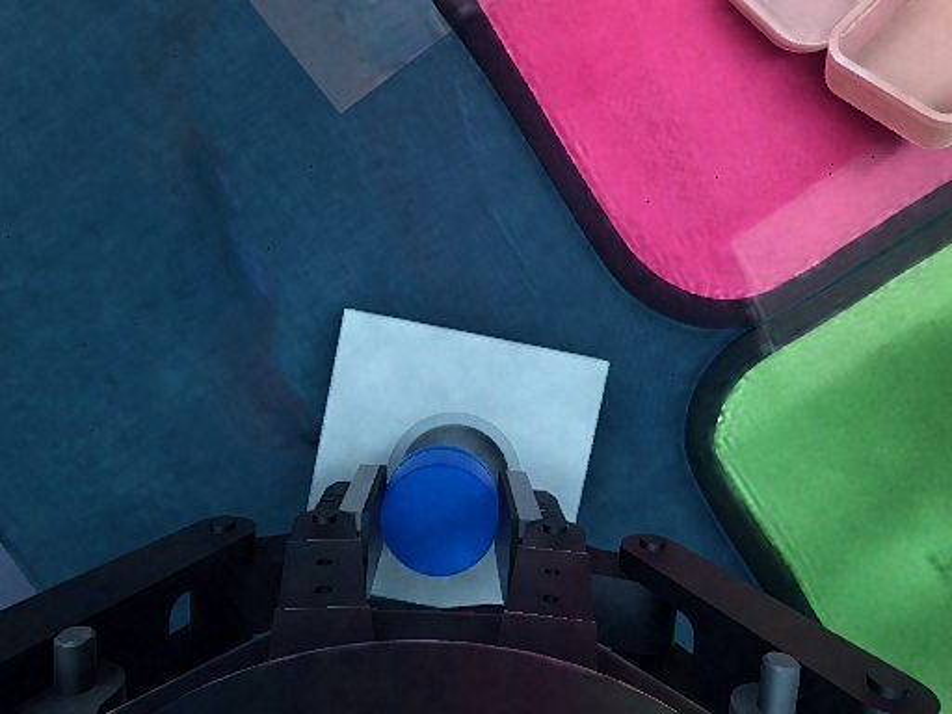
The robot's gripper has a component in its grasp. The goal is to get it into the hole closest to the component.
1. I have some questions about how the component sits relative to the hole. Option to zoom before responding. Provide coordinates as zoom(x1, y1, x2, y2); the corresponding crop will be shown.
zoom(340, 400, 550, 610)
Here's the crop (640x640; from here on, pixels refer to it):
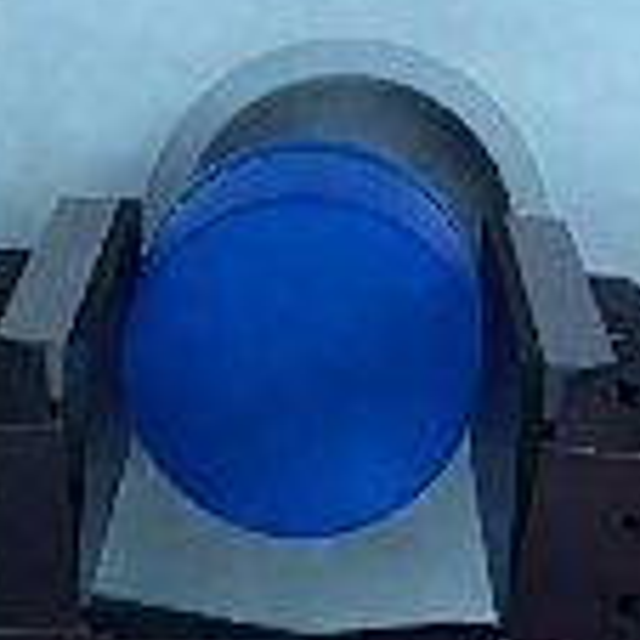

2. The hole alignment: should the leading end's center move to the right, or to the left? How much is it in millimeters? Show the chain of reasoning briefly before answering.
Leading end at (308, 301), hole at (345, 242)
Gap along the axis ≈ 20.5 mm
Pushed straight in, it lands at (314, 244)
Its miss has a component of 31.6 px to the left
Scale that way ≈ 10.34 px/mm
Offset = 31.6 / 10.34 = 3.1 mm
=> Right, 3.1 mm
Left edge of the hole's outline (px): (174, 243)
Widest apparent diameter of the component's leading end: 342 px
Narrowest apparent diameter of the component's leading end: 326 px
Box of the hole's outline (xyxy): [176, 74, 515, 409]
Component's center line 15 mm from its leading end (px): (305, 366)
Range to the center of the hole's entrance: 21.2 cm
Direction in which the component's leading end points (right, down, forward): [-0.03, -0.15, 0.99]
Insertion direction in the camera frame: [-0.02, -0.07, 1.00]
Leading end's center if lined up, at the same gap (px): (343, 299)
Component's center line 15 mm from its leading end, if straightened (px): (303, 351)
